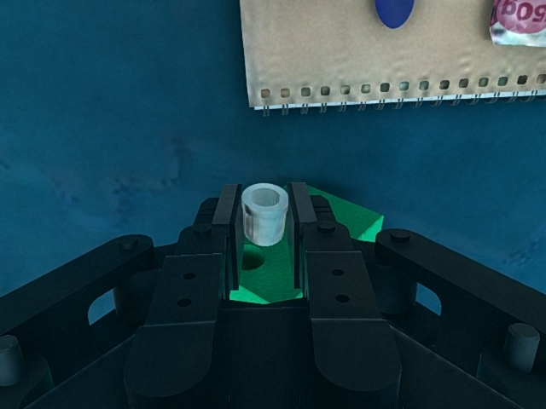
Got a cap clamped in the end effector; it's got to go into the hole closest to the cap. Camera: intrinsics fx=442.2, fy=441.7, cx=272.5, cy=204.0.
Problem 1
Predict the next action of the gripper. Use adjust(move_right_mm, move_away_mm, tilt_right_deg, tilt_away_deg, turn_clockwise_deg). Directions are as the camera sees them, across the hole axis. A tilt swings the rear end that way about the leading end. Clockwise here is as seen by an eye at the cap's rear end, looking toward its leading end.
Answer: adjust(-6.8, 8.8, -1, 6, 0)
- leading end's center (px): (263, 235)
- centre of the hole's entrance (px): (245, 256)
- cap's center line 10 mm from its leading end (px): (265, 214)
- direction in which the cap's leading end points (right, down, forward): [-0.05, 0.78, 0.62]
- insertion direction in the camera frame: [-0.04, 0.84, 0.54]
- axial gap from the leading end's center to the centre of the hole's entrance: 17.3 mm
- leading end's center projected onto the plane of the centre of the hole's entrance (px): (262, 271)
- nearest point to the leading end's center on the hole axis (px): (245, 221)
